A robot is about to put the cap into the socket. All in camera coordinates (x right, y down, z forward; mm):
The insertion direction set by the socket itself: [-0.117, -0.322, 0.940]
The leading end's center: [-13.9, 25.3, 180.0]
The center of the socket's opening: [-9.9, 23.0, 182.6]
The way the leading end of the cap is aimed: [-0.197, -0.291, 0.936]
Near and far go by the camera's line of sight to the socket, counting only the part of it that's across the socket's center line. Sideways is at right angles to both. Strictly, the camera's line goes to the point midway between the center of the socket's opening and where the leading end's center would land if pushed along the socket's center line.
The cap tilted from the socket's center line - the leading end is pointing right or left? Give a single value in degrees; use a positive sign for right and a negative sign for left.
-4.8

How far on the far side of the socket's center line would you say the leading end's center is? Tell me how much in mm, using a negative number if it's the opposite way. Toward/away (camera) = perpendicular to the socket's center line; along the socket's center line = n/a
1

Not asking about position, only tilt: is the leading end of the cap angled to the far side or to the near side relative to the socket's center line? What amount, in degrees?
1.2° to the far side

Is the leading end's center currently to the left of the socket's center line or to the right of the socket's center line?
Left
